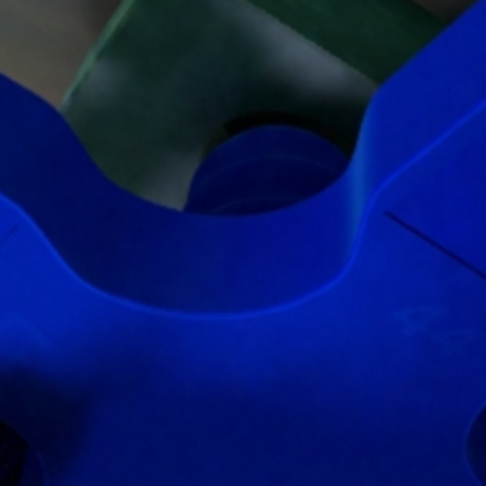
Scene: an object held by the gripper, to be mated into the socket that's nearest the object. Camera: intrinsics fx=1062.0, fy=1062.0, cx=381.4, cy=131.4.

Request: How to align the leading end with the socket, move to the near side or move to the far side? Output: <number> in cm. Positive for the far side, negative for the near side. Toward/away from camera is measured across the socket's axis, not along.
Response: 0.52

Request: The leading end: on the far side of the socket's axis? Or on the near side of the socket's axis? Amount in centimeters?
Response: 0.52 cm to the near side

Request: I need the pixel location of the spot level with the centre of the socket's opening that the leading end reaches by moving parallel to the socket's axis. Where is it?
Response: (288, 149)

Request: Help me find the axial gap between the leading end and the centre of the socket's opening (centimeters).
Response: 0.44

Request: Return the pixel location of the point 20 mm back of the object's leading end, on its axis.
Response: (270, 295)

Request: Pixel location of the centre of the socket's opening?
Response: (284, 178)

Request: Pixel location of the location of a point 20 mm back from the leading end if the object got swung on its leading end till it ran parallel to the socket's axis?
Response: (248, 293)

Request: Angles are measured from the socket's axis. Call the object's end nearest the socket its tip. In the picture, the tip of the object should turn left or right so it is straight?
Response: right

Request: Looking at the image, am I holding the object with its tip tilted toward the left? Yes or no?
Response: Yes

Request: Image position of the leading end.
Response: (281, 172)
